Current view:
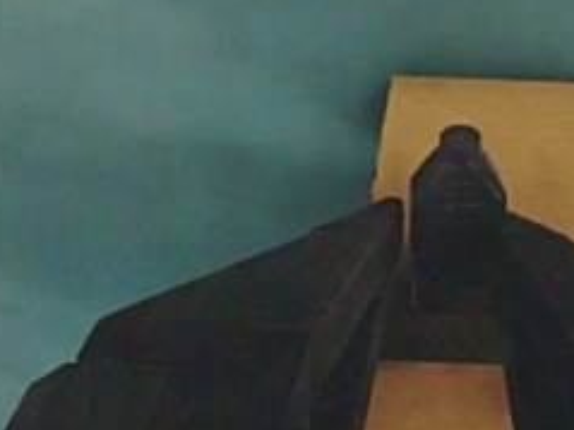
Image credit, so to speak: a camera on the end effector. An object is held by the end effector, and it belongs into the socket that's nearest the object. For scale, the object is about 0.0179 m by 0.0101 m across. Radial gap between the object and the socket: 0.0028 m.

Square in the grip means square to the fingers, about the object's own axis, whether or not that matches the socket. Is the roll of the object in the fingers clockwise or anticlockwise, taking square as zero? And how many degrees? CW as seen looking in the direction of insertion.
Anticlockwise, 10°

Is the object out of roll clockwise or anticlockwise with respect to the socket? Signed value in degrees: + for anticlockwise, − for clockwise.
+10

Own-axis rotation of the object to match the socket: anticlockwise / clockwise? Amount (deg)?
Clockwise, 10°

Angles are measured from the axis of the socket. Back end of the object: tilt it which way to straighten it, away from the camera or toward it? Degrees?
Away from the camera, 2°

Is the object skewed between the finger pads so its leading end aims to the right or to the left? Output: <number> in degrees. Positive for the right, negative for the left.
-1

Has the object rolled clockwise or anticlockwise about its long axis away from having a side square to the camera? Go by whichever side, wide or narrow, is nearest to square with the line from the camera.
Anticlockwise

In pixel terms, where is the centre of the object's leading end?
[454, 274]

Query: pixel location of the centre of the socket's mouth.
[468, 288]

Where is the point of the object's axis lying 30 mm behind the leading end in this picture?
[459, 158]

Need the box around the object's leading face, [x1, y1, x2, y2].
[409, 254, 500, 295]

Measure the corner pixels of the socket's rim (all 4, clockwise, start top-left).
[414, 261], [522, 265], [526, 318], [410, 313]

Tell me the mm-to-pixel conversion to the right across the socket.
4.8

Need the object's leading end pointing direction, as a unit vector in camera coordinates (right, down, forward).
[-0.03, 0.80, 0.60]

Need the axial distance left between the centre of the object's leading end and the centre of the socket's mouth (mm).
4 mm

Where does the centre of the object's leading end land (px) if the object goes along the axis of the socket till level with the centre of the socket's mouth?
[453, 287]

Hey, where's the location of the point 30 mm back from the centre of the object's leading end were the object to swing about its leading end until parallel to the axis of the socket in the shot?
[460, 155]

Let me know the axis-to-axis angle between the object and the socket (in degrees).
2°
